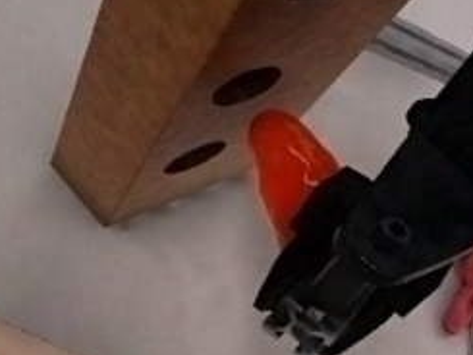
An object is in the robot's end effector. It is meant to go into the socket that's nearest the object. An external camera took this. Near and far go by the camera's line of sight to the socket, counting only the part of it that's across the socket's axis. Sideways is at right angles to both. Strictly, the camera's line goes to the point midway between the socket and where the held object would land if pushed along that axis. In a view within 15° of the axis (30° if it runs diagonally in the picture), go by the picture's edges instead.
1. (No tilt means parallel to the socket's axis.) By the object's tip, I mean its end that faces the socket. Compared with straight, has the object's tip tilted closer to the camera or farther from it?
Closer to the camera.
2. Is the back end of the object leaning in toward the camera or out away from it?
away
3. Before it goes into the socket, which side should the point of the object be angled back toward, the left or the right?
It should be angled back toward the left.
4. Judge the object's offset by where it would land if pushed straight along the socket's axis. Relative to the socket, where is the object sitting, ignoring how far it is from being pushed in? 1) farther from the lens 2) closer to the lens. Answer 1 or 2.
1
